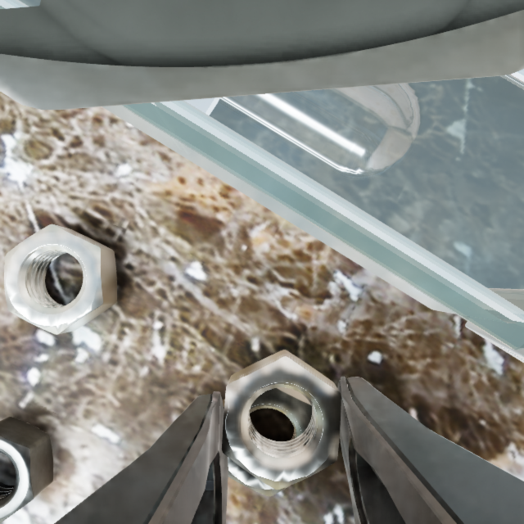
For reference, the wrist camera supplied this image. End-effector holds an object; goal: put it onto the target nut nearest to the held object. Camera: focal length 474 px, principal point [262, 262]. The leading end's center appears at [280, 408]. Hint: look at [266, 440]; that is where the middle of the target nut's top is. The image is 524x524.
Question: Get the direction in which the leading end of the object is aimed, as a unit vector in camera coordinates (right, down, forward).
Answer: [0.02, 0.04, 1.00]
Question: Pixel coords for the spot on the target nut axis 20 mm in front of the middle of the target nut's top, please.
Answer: [264, 474]
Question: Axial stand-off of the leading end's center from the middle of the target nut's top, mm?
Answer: 3 mm
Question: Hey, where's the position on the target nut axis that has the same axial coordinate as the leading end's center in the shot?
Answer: [266, 445]
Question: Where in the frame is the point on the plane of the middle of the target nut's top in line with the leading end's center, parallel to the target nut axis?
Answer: [280, 404]
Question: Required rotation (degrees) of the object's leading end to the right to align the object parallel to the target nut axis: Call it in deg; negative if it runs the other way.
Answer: 0
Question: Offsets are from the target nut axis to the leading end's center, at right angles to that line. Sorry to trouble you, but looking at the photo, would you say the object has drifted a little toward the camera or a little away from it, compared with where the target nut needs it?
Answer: toward
